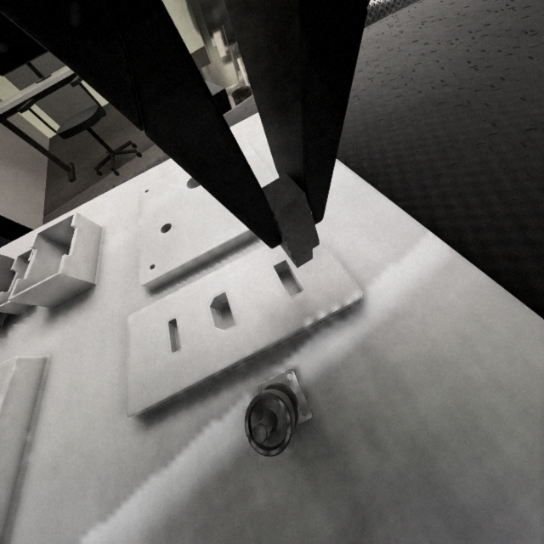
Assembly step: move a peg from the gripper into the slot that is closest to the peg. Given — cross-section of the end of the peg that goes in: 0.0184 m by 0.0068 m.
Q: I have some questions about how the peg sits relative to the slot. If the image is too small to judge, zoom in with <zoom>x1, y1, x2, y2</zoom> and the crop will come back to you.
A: <zoom>240, 170, 420, 350</zoom>
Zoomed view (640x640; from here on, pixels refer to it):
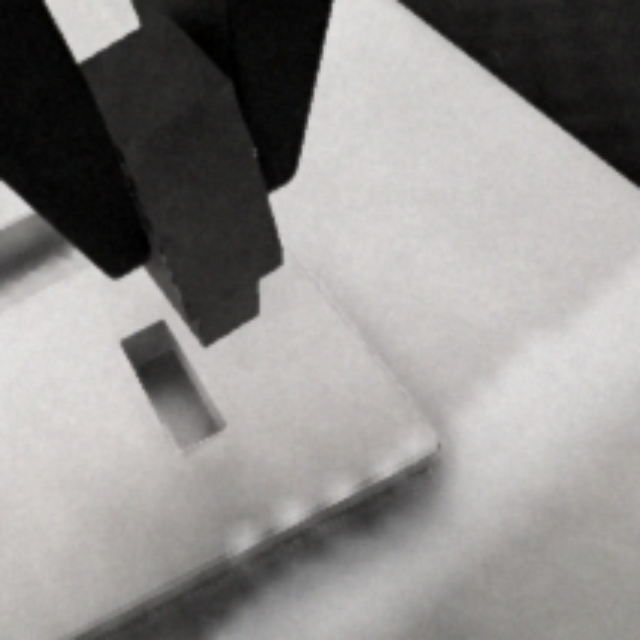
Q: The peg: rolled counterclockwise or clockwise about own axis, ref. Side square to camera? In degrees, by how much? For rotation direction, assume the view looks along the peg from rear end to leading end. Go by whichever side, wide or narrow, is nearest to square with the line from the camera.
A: 22° counterclockwise
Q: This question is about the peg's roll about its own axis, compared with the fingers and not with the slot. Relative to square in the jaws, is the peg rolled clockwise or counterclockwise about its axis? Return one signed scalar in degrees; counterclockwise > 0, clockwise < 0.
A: 2
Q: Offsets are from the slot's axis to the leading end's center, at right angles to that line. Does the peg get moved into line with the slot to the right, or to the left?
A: left
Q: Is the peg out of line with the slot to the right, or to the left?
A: right
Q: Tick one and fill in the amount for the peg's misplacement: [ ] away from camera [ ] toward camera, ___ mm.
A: Away from camera, 2 mm
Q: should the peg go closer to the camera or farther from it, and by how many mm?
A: closer to the camera, 2 mm
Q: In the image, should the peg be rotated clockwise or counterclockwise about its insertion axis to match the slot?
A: clockwise
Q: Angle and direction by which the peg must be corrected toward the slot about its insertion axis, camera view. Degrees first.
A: 5° clockwise
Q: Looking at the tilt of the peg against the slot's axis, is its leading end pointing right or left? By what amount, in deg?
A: 0°
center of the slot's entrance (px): (170,382)
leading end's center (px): (184,271)
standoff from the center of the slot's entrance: 22 mm
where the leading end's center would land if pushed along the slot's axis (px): (203,357)
